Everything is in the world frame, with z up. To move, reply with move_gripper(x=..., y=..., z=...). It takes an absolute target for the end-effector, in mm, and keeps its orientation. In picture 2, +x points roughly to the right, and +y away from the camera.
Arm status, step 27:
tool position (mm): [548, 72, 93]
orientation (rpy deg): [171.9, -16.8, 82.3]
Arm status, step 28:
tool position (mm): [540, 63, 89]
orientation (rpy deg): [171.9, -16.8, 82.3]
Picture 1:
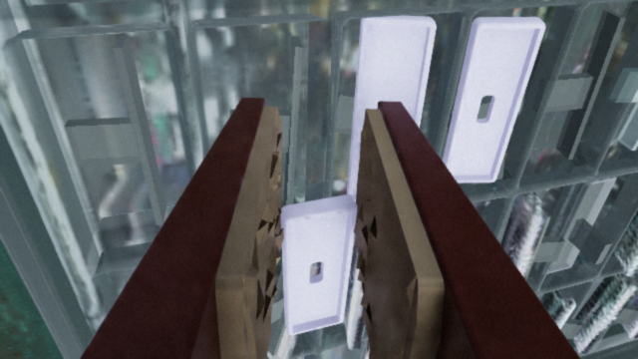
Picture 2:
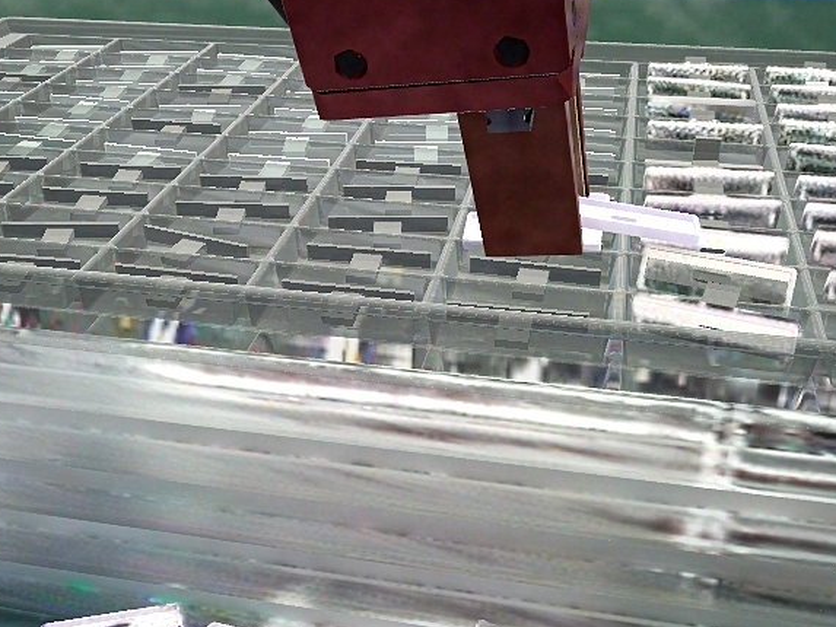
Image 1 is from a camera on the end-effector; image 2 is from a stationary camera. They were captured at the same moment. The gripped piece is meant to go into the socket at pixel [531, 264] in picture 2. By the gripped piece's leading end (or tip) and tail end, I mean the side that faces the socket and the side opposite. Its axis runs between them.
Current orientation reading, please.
[171.9, -16.8, 82.3]
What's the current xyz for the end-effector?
[540, 63, 89]
